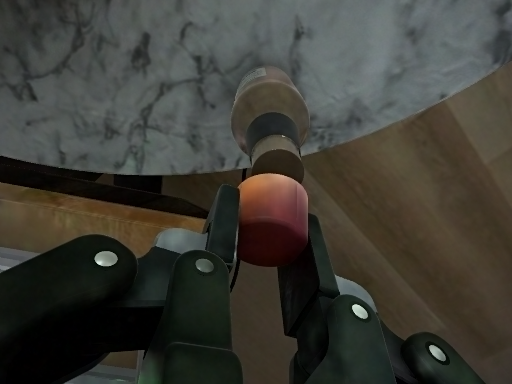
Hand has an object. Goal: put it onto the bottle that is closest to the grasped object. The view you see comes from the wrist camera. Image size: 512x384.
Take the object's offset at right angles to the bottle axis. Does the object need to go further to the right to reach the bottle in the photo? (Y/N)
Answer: Y
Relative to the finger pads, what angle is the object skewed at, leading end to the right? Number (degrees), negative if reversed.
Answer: -1
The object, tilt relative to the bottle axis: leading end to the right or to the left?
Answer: right
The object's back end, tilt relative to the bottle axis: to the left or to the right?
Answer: left
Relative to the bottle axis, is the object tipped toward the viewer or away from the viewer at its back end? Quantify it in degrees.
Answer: away, 19°
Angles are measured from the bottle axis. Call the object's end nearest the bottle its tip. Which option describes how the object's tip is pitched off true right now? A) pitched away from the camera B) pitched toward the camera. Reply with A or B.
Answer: B
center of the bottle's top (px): (277, 174)
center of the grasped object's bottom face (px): (270, 200)
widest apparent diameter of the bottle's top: 53 px
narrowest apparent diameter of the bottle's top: 48 px
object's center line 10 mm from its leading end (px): (268, 222)
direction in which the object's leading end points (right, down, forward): [0.09, -0.71, 0.70]
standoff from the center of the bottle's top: 22 mm
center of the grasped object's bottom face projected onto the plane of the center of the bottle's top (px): (268, 174)
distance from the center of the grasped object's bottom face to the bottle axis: 4 mm
